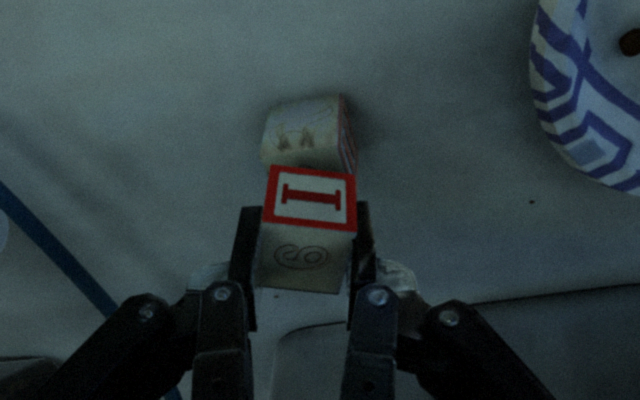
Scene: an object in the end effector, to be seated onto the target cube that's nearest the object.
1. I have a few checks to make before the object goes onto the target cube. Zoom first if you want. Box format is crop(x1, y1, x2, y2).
crop(190, 80, 410, 300)
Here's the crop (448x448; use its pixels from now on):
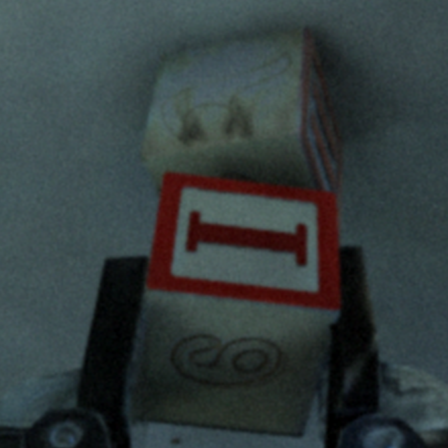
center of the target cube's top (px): [243, 205]
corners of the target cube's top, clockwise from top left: [138, 157], [302, 129], [341, 250], [191, 271]
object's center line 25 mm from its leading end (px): [232, 348]
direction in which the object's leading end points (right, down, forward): [0.01, -0.65, 0.76]
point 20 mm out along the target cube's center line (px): [233, 285]
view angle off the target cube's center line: 44 degrees
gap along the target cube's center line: 11 mm
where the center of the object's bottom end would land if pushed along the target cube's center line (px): [242, 205]

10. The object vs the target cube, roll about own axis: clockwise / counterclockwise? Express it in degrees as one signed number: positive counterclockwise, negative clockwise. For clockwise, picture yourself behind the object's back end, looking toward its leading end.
-25

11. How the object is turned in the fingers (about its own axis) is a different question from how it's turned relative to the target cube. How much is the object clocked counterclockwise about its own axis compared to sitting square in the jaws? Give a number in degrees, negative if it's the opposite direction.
-9

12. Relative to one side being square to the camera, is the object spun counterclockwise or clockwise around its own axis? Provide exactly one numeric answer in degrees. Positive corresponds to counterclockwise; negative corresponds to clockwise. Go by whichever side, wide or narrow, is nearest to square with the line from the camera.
-7

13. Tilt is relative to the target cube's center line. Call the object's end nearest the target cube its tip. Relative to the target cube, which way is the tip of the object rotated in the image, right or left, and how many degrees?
Left, 3 degrees

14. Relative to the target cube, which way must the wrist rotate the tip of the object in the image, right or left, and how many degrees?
Right, 3 degrees

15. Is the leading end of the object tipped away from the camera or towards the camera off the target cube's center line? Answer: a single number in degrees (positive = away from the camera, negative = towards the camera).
6

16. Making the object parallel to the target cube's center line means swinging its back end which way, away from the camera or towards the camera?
away
